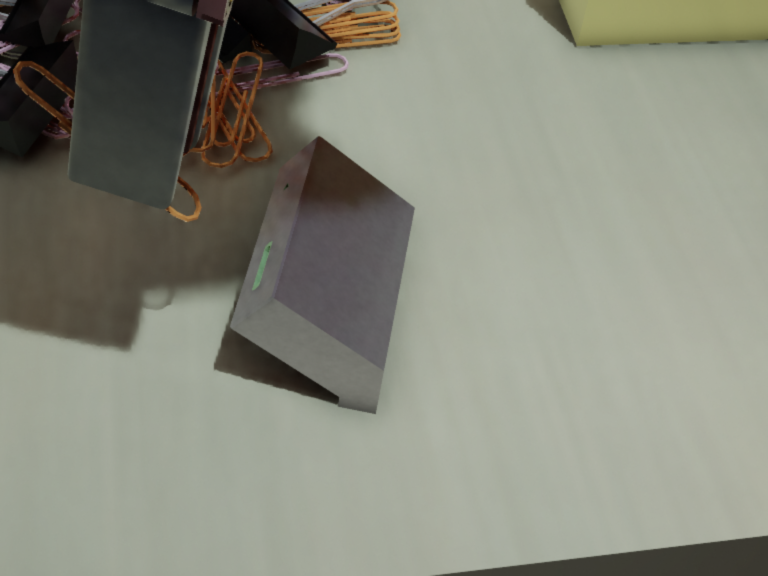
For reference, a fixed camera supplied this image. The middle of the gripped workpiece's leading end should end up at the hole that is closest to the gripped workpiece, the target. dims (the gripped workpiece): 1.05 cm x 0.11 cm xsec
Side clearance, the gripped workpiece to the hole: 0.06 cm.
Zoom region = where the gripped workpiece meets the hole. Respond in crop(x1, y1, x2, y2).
crop(160, 160, 310, 310)
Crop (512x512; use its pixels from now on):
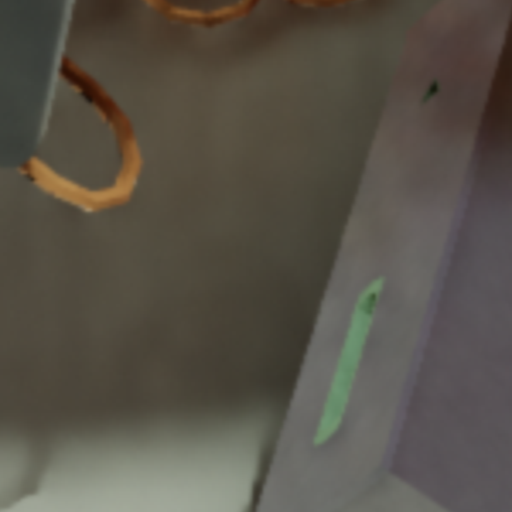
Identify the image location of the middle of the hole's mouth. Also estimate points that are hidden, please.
[349, 360]
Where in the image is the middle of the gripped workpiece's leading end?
[134, 185]
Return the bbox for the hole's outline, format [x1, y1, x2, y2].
[318, 287, 379, 434]
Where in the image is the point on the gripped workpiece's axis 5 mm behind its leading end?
[72, 136]
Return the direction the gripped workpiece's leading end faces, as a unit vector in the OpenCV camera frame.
[0.69, 0.58, 0.43]
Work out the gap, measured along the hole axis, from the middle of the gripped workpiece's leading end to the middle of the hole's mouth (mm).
18.3
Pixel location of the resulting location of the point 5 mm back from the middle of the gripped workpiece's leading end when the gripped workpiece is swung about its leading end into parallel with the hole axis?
[68, 141]
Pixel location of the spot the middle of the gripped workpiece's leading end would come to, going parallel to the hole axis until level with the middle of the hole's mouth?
[365, 341]
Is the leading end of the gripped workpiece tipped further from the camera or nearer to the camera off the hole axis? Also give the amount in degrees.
1° further
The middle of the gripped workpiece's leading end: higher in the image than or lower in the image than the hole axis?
higher
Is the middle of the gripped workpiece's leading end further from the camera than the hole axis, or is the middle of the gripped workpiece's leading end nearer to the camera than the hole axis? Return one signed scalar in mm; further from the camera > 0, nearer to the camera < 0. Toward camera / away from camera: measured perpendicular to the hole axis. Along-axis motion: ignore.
-0.6
